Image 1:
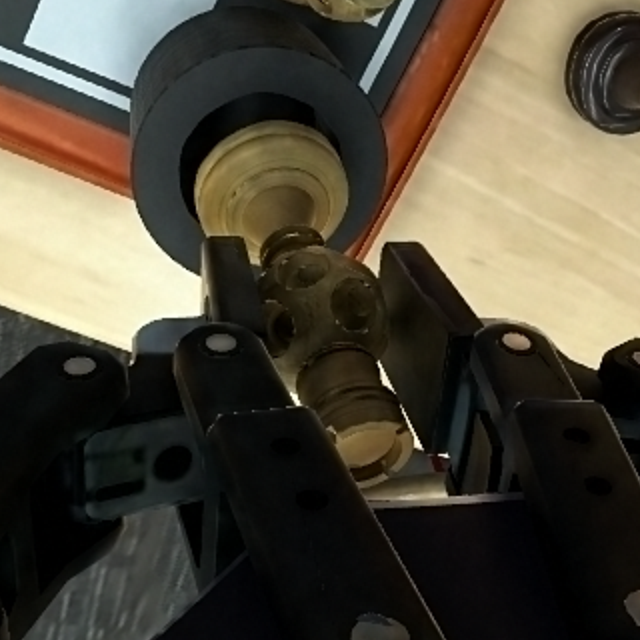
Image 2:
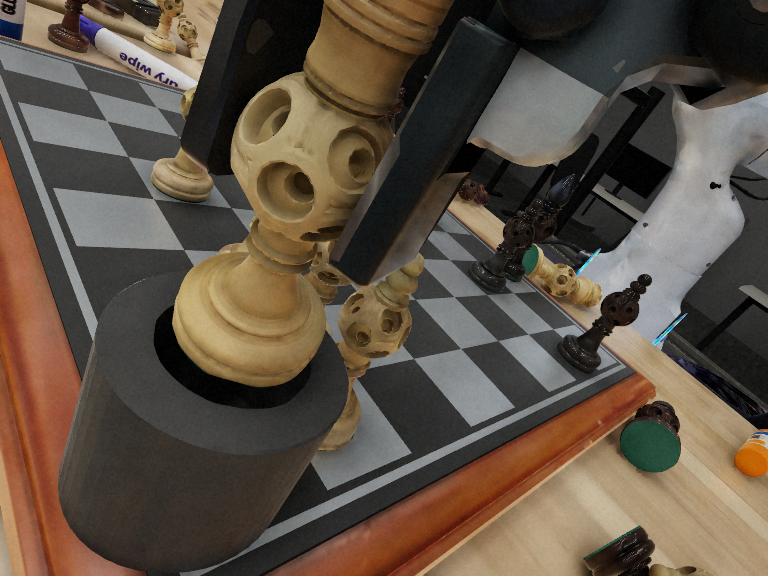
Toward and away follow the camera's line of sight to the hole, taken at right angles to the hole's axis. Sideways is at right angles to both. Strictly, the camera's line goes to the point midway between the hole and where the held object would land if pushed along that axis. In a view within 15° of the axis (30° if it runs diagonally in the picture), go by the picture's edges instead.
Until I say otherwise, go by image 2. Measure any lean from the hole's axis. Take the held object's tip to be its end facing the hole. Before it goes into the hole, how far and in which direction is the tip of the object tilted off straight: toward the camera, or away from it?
13° away from the camera

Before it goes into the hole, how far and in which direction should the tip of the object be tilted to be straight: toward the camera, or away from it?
13° toward the camera

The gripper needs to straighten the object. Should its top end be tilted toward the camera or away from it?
away
